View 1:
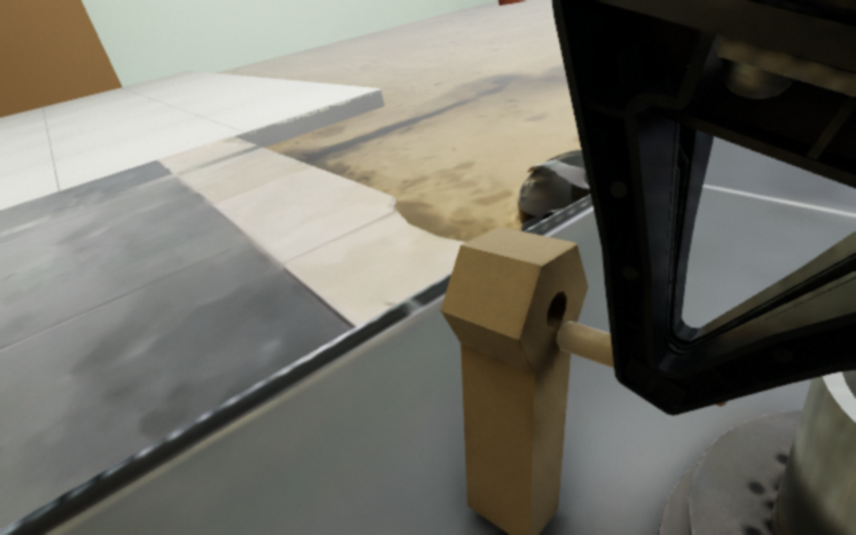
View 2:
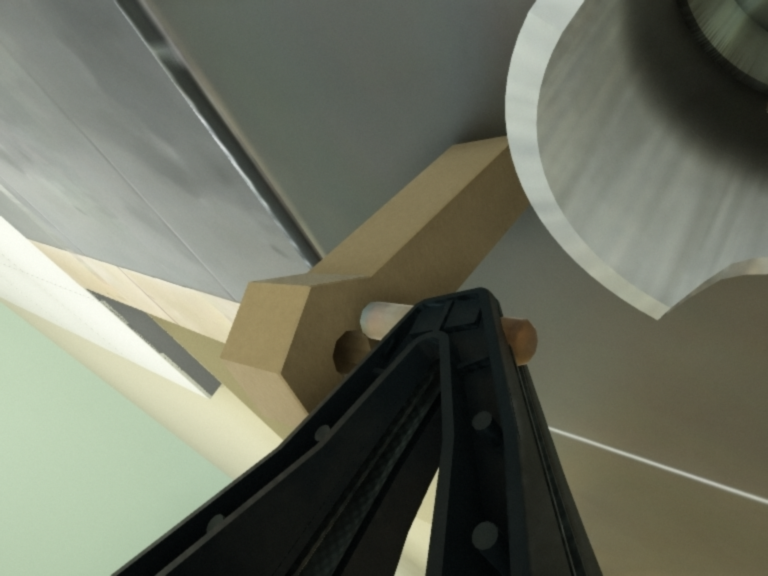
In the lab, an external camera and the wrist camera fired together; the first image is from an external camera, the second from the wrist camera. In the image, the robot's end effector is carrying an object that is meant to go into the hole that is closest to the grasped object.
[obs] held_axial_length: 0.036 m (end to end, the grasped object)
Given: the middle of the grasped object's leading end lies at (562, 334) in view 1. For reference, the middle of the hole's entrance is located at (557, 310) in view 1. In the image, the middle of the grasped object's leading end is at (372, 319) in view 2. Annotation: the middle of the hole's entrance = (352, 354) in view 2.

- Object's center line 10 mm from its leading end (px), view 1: (601, 347)
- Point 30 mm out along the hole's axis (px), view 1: (695, 353)
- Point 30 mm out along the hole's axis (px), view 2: (473, 377)
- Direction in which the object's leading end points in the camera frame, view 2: [-0.66, -0.06, 0.75]
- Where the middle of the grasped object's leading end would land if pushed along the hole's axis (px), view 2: (370, 319)
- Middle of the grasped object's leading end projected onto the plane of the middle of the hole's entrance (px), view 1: (560, 333)
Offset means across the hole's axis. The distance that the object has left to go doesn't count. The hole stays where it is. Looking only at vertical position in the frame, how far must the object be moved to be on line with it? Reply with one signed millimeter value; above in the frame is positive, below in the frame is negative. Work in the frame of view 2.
-7.2 mm
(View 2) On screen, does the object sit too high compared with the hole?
Yes
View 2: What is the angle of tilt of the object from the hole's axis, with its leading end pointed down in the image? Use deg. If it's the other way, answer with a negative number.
-1
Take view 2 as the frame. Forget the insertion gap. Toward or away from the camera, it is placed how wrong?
Too far away from the camera
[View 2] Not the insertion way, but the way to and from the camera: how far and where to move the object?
3.1 mm closer to the camera
